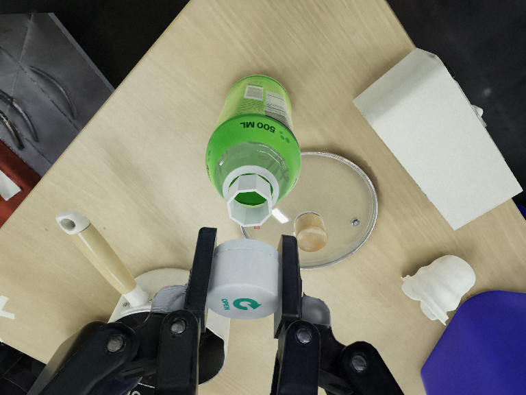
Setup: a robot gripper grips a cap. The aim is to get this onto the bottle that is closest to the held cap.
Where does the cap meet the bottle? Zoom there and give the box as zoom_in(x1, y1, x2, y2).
zoom_in(160, 170, 360, 370)
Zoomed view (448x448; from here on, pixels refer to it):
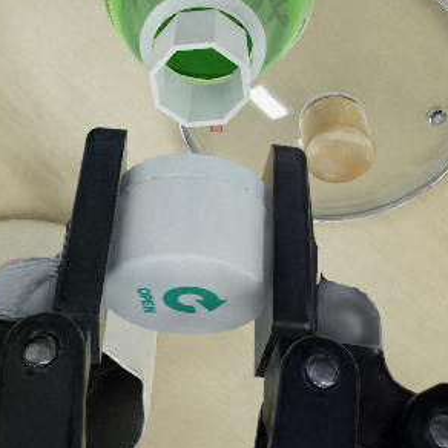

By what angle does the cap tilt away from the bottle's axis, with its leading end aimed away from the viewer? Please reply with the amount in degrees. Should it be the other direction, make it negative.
-17
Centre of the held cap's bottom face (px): (192, 198)
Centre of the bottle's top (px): (200, 86)
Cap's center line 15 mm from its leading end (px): (186, 270)
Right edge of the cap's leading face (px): (270, 204)
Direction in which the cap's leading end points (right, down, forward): [0.04, -0.72, 0.69]
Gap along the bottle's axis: 39 mm
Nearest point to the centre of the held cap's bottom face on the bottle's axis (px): (190, 195)
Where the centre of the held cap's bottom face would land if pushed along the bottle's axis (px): (201, 89)
